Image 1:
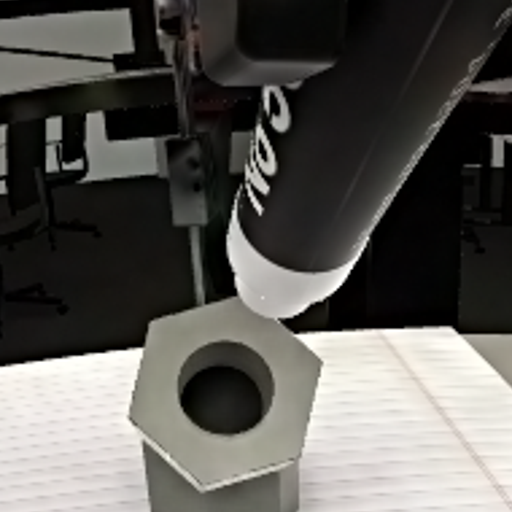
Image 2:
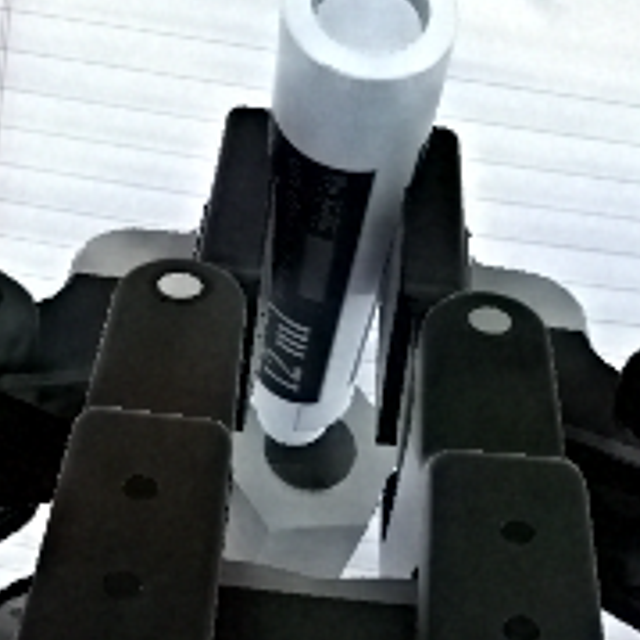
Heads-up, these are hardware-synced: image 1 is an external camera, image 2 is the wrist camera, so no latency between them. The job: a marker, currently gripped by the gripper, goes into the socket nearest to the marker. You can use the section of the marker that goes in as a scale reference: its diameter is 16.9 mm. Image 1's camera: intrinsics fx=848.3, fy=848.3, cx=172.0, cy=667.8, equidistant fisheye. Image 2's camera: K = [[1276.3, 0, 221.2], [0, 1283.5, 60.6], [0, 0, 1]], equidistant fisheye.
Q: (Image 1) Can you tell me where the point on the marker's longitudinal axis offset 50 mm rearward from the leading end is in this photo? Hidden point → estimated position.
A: (352,98)
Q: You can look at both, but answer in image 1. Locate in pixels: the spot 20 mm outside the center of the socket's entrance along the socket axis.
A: (230,369)
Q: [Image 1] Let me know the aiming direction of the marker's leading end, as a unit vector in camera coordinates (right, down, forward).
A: [-0.03, -0.07, 1.00]
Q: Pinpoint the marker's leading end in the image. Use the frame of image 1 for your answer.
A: (275,281)
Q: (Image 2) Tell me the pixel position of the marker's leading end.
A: (294,411)
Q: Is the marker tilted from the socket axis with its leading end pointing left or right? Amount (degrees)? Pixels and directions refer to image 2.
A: right, 3°
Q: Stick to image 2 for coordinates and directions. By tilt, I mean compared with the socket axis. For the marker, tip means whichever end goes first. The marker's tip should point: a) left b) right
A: a
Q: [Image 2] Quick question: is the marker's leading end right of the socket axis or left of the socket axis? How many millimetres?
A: left, 4.9 mm
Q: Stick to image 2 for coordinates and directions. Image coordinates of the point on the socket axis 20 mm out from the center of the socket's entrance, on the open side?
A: (328,400)
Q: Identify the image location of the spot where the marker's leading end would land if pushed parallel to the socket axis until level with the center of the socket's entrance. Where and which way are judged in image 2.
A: (266,491)
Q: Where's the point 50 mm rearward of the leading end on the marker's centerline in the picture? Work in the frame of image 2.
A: (322,270)
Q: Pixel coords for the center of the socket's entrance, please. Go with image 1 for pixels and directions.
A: (225,387)
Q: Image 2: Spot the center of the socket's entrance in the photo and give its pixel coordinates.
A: (310,447)
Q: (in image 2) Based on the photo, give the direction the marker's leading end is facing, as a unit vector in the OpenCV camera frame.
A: [-0.02, 0.61, 0.80]
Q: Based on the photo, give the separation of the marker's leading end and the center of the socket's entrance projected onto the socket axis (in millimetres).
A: 34.0 mm
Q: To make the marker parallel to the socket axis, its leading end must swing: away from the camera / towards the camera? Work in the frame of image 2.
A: towards
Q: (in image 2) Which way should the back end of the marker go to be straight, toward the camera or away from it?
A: Away from the camera, by 6°.
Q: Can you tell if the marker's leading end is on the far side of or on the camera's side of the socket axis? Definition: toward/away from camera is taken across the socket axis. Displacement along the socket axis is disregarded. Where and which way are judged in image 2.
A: camera's side
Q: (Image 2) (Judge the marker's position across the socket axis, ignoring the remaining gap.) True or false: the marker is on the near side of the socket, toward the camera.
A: True
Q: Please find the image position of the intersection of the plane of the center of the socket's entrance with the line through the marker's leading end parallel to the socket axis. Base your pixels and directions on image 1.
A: (259,329)
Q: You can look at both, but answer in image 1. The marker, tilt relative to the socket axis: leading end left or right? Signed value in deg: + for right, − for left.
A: -3
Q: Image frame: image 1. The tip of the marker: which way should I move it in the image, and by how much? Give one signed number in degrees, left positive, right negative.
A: -3°
